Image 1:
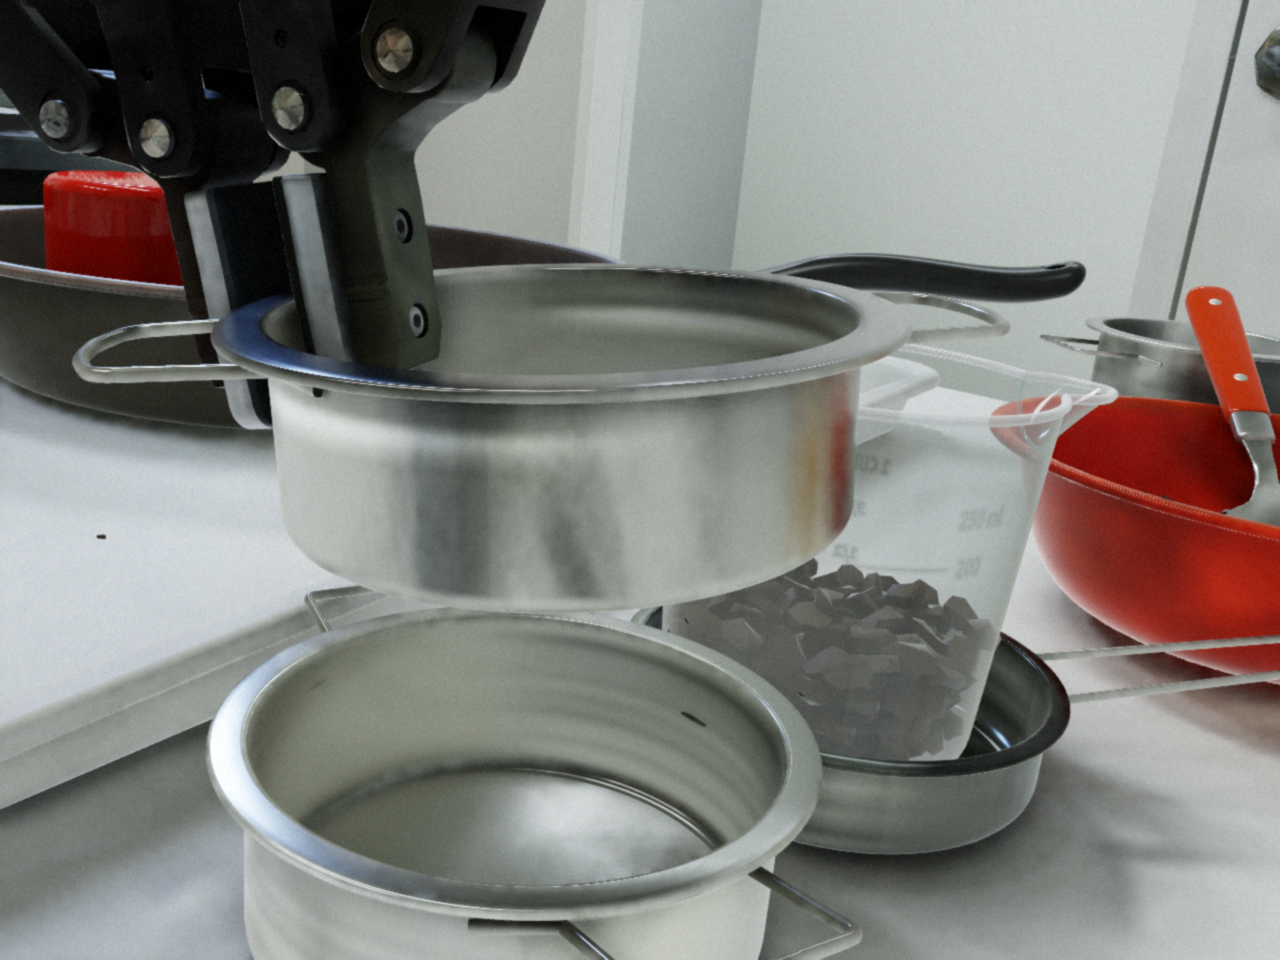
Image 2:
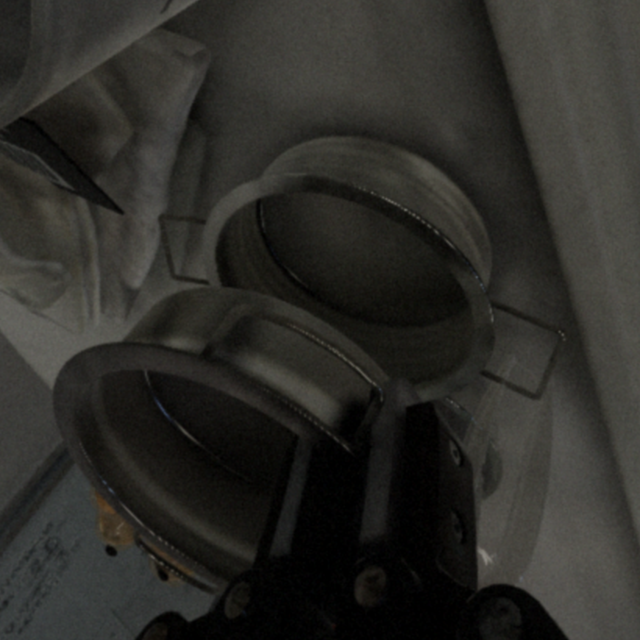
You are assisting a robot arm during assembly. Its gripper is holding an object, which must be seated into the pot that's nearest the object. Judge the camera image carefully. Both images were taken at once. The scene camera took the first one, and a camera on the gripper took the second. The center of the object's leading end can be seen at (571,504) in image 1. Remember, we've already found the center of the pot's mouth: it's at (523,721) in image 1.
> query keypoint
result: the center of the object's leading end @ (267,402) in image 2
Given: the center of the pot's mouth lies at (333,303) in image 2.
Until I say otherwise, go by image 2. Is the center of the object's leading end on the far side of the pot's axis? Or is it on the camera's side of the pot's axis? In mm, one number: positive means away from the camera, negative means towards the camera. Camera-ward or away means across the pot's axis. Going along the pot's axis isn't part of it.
4
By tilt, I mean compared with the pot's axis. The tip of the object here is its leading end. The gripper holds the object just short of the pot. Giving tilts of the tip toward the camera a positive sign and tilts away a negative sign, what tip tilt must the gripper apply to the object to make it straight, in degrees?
+6°
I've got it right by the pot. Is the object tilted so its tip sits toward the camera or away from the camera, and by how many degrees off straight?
Tip away from the camera, 6°
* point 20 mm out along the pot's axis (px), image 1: (532,608)
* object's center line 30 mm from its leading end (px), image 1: (567,310)
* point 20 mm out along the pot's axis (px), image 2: (309,350)
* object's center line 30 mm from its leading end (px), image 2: (217,499)
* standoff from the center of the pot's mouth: 39 mm
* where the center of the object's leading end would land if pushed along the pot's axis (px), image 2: (318,304)
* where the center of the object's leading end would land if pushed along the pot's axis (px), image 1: (552,731)
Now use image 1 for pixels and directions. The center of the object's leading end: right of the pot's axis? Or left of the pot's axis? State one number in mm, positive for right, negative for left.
5
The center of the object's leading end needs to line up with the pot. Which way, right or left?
left
